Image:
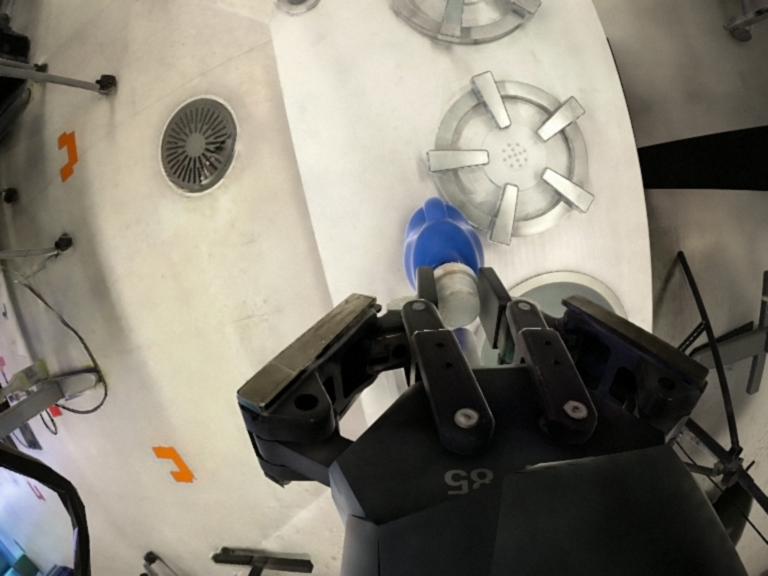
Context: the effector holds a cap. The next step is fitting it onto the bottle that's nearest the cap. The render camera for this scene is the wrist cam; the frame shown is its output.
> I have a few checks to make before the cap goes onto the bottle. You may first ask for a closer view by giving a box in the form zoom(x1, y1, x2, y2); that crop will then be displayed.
zoom(390, 230, 490, 330)
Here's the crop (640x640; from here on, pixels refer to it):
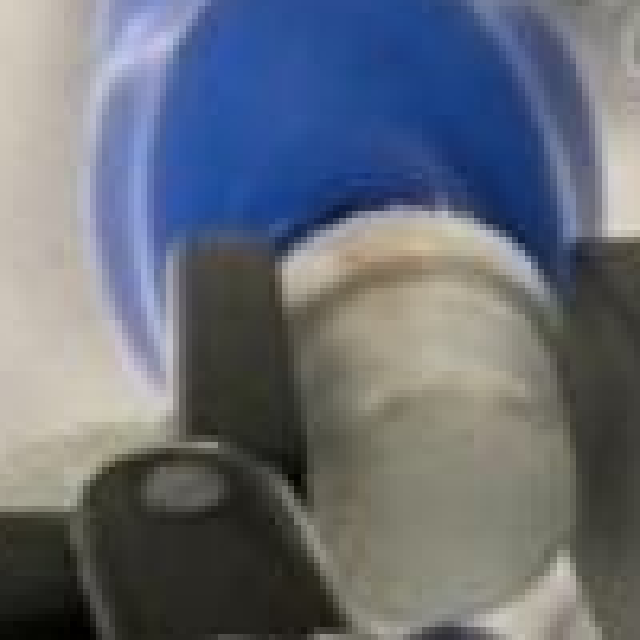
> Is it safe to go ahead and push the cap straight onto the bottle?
Not yet. Tilt the cap's back end 4 degrees to the left and 13 degrees toward the top of the picture, pivoting on its leading end. Then push it straight on.
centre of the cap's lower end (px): (399, 355)
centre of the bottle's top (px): (376, 298)
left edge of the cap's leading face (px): (236, 355)
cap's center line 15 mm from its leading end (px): (425, 450)
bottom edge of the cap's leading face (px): (387, 497)
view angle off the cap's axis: 27 degrees
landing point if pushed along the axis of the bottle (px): (382, 301)
